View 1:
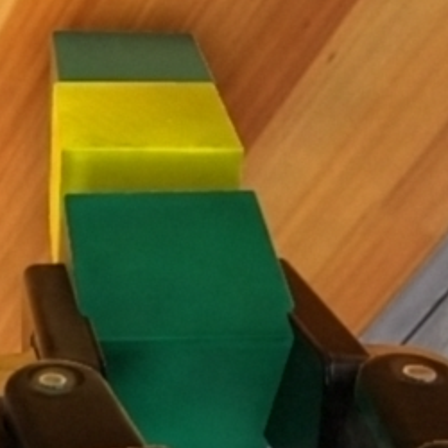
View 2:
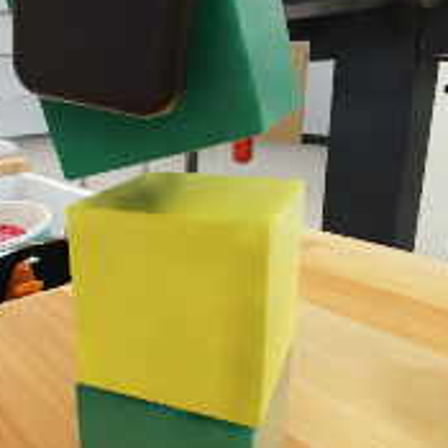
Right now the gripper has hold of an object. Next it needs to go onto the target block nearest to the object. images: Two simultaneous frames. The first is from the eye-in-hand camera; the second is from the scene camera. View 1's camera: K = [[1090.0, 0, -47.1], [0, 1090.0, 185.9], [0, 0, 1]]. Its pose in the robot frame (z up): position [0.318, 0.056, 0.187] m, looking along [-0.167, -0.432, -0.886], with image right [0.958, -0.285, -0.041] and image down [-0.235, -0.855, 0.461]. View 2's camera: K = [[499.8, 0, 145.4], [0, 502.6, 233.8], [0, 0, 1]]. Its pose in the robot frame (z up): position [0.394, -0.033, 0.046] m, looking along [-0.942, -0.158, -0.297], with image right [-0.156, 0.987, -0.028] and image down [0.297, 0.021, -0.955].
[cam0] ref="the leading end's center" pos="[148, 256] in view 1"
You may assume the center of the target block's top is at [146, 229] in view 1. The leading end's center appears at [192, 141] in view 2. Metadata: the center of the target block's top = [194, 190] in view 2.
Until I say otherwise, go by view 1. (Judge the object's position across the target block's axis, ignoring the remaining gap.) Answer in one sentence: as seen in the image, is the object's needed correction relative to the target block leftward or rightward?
Its needed correction is rightward.
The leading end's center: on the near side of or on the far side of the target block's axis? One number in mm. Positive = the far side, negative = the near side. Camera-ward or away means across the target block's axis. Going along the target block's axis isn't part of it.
0.5
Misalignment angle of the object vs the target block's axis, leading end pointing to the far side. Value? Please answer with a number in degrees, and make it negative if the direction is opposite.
-15
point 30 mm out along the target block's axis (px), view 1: [171, 335]
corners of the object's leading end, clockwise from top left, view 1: [63, 191], [256, 187], [224, 315], [52, 318]
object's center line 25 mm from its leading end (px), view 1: [175, 382]
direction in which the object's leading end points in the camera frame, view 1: [-0.02, -0.67, 0.74]
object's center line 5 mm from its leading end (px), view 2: [183, 108]
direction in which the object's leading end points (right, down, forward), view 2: [0.28, 0.93, 0.23]
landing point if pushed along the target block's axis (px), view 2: [192, 189]
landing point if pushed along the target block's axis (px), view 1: [143, 233]
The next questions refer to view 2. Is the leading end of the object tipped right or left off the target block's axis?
right
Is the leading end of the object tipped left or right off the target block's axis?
right
